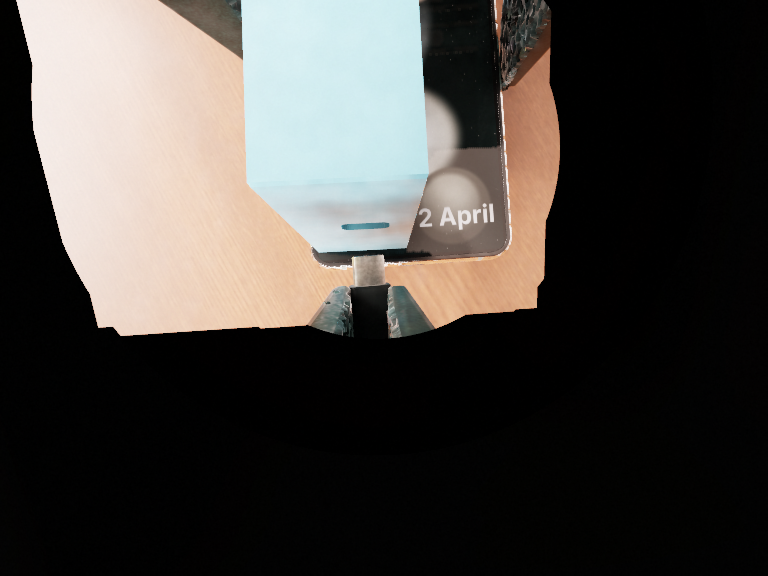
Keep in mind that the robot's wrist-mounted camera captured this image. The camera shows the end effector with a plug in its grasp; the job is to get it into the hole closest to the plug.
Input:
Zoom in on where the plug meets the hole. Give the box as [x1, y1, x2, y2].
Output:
[290, 170, 460, 340]
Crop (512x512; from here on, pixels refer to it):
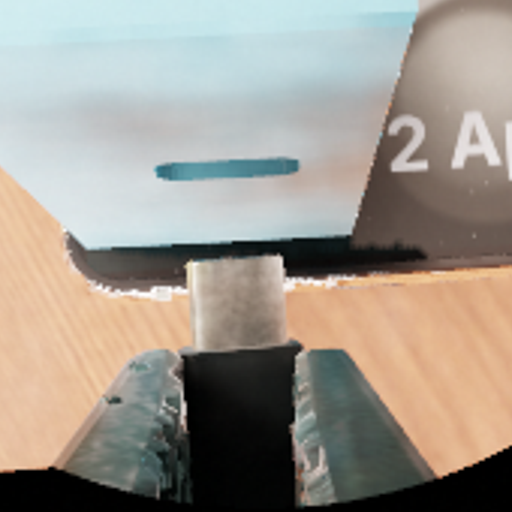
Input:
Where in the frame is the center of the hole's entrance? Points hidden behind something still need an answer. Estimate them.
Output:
(227, 169)
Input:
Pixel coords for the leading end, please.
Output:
(234, 258)
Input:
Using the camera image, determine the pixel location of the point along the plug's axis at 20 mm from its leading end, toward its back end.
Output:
(249, 488)
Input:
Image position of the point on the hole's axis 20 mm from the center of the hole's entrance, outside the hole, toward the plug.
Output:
(238, 401)
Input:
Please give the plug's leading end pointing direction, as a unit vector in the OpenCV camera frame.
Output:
[-0.06, -0.99, -0.15]
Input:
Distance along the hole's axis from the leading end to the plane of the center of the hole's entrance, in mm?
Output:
8.0 mm
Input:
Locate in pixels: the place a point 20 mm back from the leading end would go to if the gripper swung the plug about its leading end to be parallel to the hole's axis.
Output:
(245, 495)
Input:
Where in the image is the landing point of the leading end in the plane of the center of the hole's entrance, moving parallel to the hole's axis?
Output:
(230, 164)
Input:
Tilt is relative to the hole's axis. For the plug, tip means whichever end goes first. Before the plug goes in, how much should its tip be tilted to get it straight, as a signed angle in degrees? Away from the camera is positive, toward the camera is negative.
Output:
+12°
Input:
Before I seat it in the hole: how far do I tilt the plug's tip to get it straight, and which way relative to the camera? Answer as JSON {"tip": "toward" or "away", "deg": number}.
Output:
{"tip": "away", "deg": 12}
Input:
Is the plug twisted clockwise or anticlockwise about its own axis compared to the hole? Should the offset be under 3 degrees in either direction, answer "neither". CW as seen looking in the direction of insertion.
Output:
Clockwise
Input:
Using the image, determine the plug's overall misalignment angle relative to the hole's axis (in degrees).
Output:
12 degrees
